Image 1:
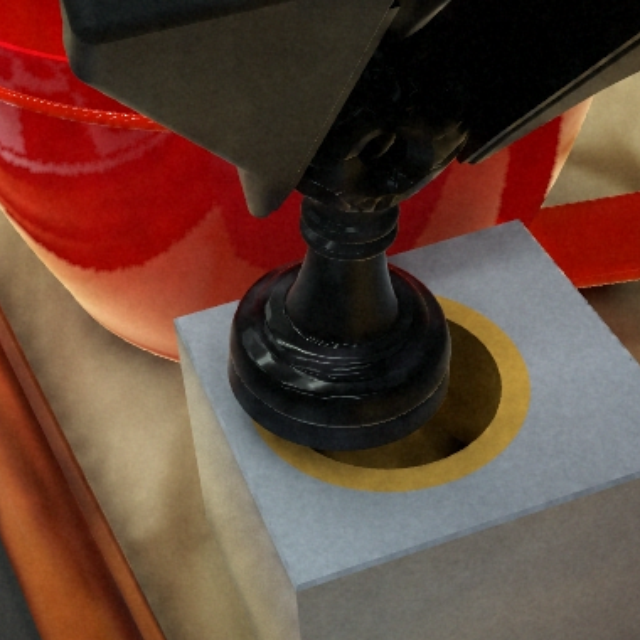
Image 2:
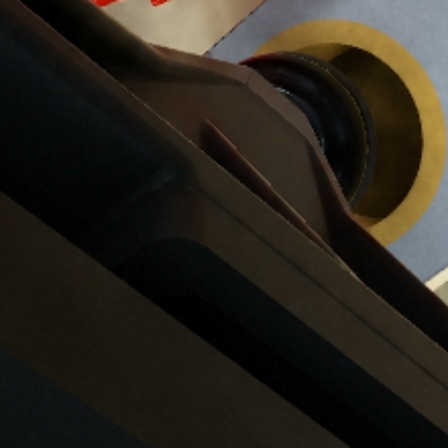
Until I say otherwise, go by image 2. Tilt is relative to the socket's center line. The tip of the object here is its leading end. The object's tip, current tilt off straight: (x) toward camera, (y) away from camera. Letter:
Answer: y
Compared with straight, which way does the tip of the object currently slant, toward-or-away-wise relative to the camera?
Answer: Away from the camera
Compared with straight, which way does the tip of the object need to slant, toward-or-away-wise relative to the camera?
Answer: Toward the camera
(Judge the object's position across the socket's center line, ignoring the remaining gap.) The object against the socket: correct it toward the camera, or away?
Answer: toward the camera
